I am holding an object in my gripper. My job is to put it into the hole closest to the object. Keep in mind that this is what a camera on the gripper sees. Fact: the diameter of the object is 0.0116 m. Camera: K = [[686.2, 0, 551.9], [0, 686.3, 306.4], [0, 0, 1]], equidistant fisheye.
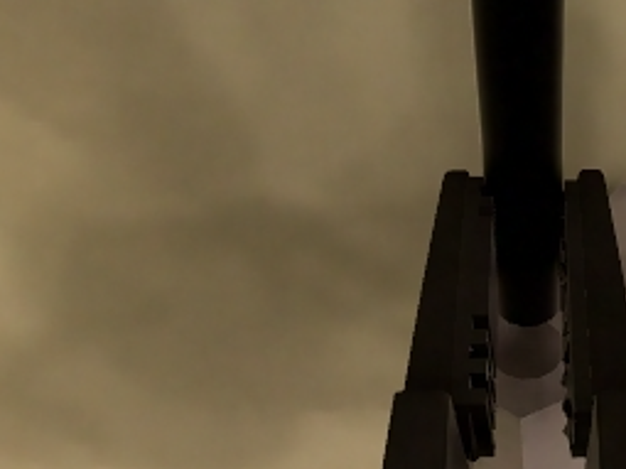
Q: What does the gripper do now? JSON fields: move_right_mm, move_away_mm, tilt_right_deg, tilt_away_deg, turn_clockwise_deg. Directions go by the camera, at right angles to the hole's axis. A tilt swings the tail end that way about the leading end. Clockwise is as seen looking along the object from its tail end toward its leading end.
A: {"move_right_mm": -0.5, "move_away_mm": -4.1, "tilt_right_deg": 1, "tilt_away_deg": -2, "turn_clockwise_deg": 0}
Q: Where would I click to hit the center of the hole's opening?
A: (526, 347)
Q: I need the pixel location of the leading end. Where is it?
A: (528, 301)
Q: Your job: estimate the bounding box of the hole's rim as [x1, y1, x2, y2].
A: [489, 317, 564, 379]
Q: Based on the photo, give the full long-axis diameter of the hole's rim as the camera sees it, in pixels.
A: 75
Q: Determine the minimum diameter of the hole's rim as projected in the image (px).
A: 61
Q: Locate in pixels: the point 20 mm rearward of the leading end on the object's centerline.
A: (524, 213)
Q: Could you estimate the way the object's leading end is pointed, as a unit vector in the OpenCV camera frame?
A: [0.00, 0.65, 0.76]
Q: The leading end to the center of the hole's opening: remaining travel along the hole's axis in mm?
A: 7.9 mm
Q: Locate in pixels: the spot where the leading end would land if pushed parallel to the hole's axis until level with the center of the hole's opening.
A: (528, 328)
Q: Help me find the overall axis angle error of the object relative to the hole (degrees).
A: 2
